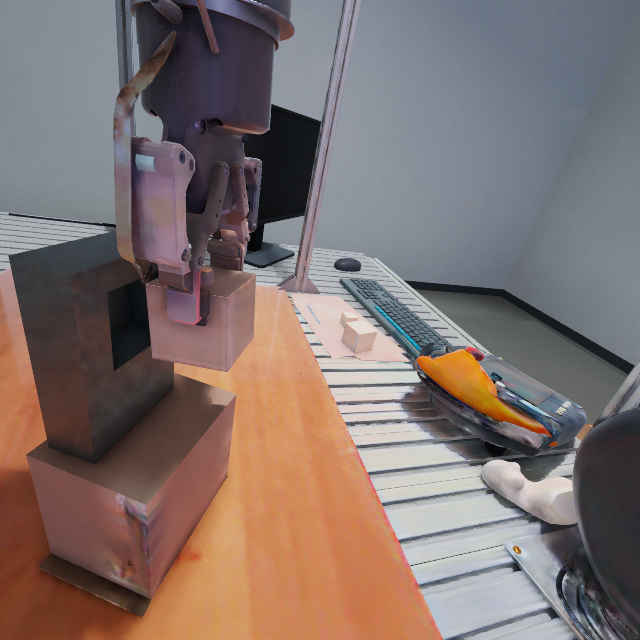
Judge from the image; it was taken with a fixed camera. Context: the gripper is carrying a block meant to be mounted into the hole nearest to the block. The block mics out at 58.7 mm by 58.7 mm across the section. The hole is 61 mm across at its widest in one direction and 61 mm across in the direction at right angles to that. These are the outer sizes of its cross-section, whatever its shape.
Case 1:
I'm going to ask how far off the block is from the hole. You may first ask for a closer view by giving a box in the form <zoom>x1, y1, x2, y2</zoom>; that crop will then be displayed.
<zoom>80, 230, 270, 420</zoom>
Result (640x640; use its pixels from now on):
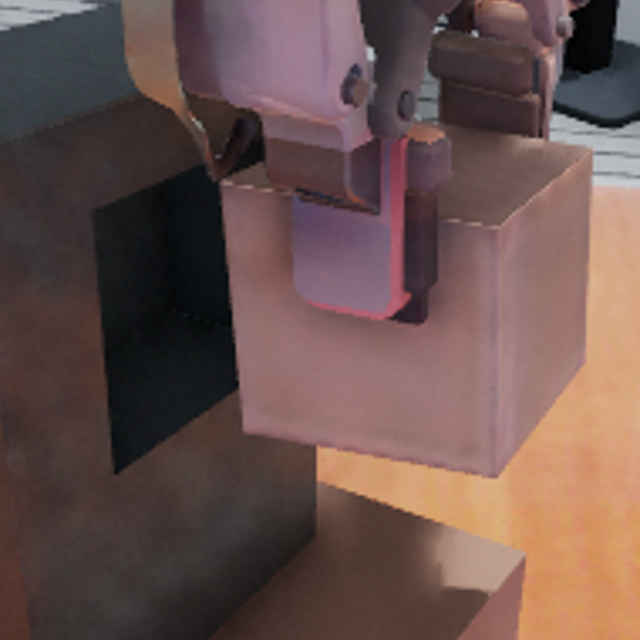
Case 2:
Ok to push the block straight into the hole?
No. Swing the block's back end 6.8 deg toward the bottom of the picture, pivoting on its leading end. Move the block 1.23 cm toward the bottom of the picture and 1.51 cm toward the viewer. Then slide it straight in.
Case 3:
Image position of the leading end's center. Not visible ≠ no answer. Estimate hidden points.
(306, 263)
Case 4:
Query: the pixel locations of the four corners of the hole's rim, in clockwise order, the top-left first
(91, 211), (294, 124), (294, 349), (113, 476)
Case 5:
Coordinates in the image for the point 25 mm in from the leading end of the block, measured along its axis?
(408, 280)
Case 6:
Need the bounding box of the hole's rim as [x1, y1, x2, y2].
[91, 124, 294, 476]
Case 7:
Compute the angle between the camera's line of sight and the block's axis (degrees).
61.3
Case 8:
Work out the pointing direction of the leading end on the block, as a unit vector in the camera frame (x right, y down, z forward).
[-0.98, -0.16, 0.10]
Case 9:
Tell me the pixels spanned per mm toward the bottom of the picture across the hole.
4.6
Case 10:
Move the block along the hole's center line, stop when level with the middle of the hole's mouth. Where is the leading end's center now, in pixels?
(264, 251)
